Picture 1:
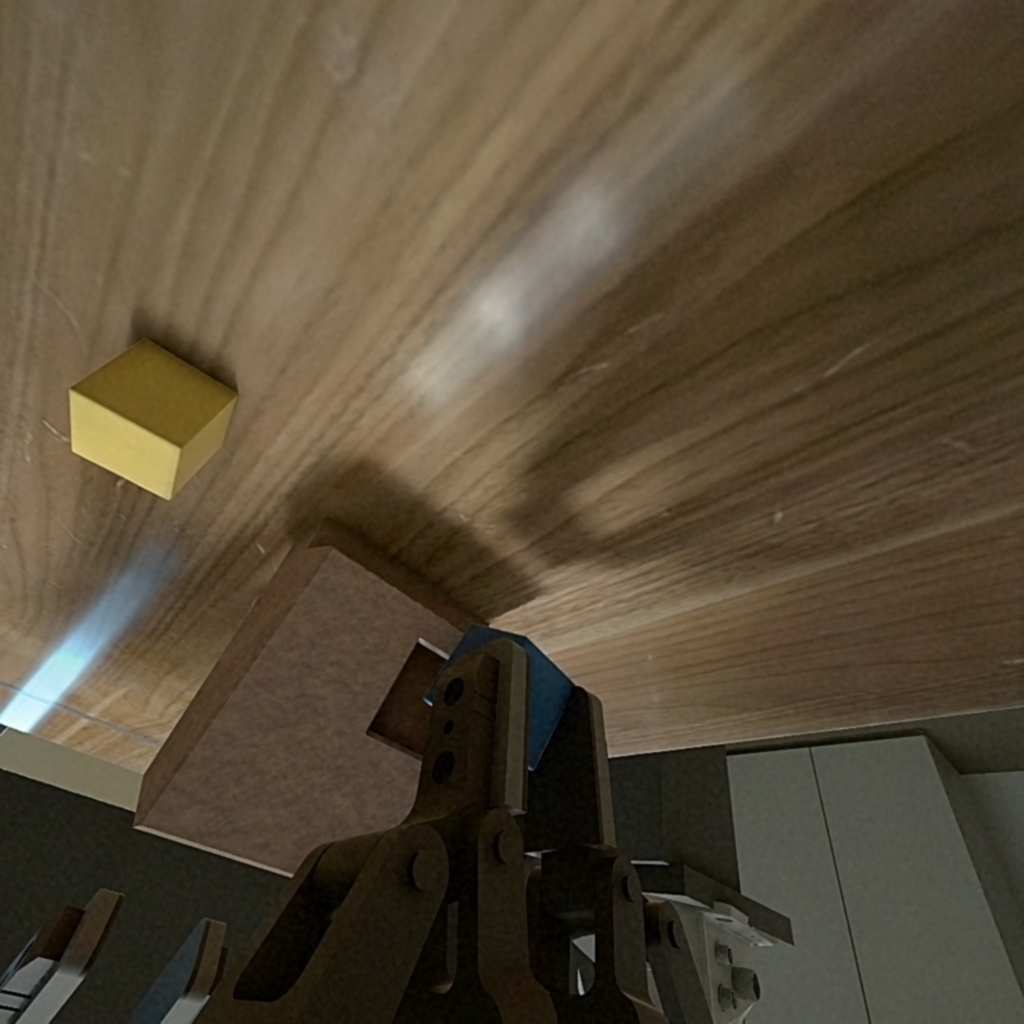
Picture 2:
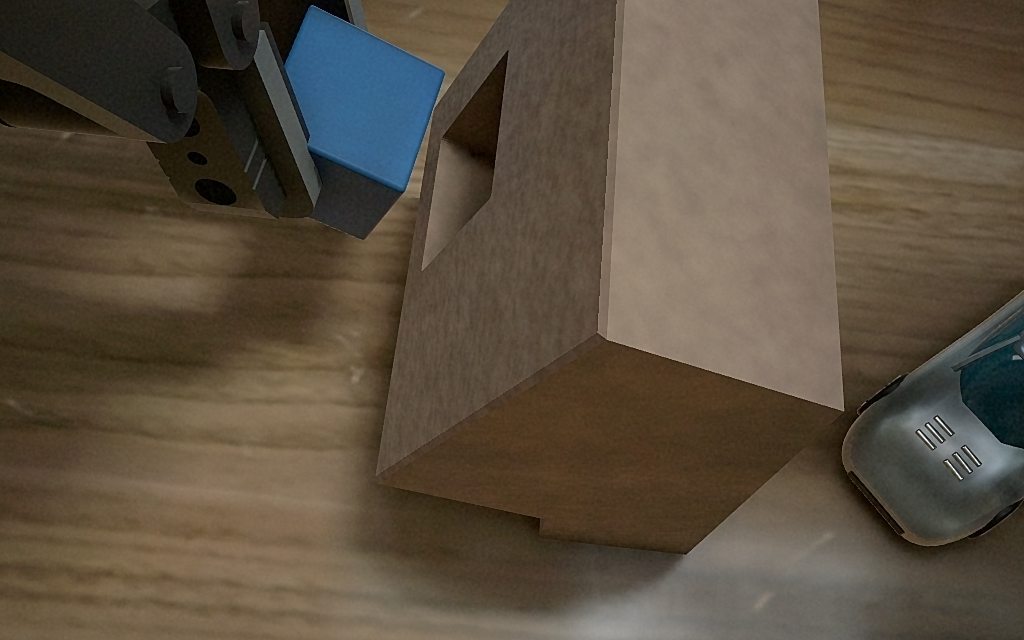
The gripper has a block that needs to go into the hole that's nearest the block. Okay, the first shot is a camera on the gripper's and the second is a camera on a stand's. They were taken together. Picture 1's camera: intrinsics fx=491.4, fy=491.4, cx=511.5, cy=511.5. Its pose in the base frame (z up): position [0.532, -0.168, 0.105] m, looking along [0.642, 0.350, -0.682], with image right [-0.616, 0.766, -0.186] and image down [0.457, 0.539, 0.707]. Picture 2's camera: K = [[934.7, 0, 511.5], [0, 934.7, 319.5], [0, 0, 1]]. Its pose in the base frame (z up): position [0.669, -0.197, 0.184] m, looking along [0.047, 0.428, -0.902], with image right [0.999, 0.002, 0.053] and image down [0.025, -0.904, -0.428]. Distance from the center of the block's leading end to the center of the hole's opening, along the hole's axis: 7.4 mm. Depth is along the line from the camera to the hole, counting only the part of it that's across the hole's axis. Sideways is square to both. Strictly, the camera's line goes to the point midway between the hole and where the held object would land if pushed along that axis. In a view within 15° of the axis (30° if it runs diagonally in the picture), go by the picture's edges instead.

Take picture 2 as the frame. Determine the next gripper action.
Tilt the block's tail end 5° down in the image and 5° closer to the camera, pivoting on its leading end. Turn it 6° counterclockwise, as seen from its tail end. Shift the block 3 mm up in the image and 12 mm closer to the camera. Then guide it straight in.
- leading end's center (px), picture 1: (474, 681)
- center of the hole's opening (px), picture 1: (432, 705)
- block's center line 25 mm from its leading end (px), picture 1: (529, 703)
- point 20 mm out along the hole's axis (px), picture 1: (463, 722)
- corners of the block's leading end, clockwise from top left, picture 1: (471, 621), (519, 666), (477, 740), (421, 698)
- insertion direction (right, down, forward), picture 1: [-0.55, 0.09, 0.83]
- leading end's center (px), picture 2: (404, 159)
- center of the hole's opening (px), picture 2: (463, 164)
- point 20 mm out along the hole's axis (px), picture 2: (352, 124)
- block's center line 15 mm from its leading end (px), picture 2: (326, 123)
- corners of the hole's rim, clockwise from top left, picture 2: (509, 48), (491, 197), (420, 272), (441, 138)
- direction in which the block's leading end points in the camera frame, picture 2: [0.88, 0.37, 0.30]
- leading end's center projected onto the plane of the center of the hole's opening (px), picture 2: (441, 172)
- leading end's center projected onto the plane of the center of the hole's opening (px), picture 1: (462, 676)

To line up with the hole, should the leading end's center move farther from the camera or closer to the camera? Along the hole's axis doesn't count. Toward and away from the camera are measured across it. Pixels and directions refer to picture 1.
closer

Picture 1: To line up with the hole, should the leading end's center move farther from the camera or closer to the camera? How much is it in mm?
closer, 6 mm
